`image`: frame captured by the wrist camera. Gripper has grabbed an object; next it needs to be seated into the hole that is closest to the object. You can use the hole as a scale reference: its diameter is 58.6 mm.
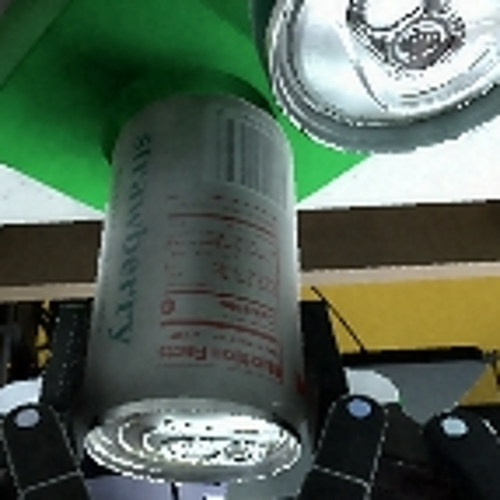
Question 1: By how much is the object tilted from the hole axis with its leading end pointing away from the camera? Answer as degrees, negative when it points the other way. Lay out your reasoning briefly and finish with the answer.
If it were straight, the object would be seen about 46° from end-on
It's seen about 45° from end-on
Its back end leans 46 - 45 = 1° toward the camera, so its leading end points away from the camera
Final answer: 1
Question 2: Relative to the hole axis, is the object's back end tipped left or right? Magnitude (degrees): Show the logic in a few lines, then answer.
Leading end at [203, 145]
50 mm back along its center line: [199, 270]
If it were straight, that would be at [211, 272]
The difference has a component of 12.7 px left
At about 3.44 px/mm, that's 12.7 / 3.44 = 3.7 mm
Its back end leans asin(3.7 / 50) = 4° that way, so its leading end points right
Final answer: Left, 4°
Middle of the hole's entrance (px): [188, 139]
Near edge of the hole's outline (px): [183, 67]
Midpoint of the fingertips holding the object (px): [194, 320]
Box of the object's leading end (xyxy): [131, 87, 275, 193]
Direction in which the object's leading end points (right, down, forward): [0.03, -0.86, 0.51]
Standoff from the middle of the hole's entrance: 3.6 mm
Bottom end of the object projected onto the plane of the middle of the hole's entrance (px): [203, 136]
